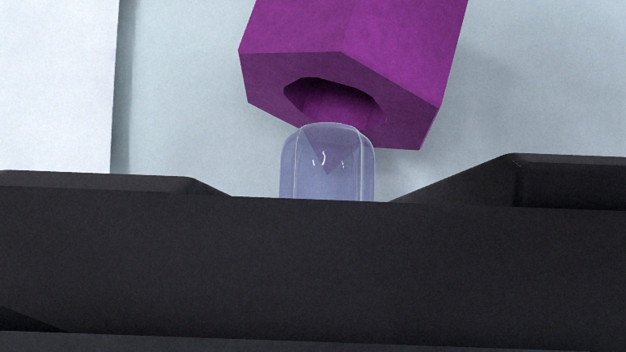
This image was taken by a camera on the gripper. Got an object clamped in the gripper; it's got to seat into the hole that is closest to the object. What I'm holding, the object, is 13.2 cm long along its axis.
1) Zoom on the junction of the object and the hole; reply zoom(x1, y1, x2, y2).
zoom(260, 0, 480, 220)
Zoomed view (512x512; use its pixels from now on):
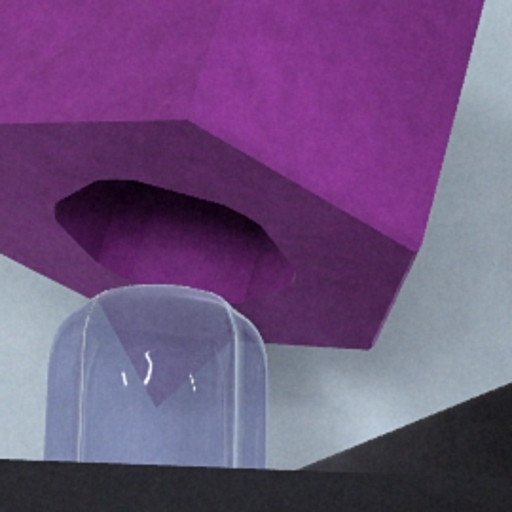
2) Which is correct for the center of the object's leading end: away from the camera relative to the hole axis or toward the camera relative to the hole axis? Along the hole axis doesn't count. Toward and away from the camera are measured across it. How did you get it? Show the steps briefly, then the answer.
Leading end at (159, 305), hole at (173, 245)
Gap along the axis ≈ 3.0 mm
Pushed straight in, it lands at (168, 274)
Its miss has a component of 29.7 px away from the camera
Scale that way ≈ 4.67 px/mm
Offset = 29.7 / 4.67 = 6.4 mm
=> Away
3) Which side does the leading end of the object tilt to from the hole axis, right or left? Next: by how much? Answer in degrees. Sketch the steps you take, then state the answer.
Leading end at (159, 305)
10 mm back along its center line: (156, 413)
If it were straight, that would be at (126, 409)
The difference has a component of 29.5 px right
At about 11.8 px/mm, that's 29.5 / 11.8 = 2.5 mm
Its tail end leans asin(2.5 / 10) = 14° that way, so its leading end points left
=> Left, 14°
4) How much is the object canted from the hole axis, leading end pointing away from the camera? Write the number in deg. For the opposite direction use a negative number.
3
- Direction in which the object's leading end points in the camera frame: [0.03, -0.94, 0.34]
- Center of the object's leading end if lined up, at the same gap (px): (163, 276)
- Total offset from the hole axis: 6.4 mm
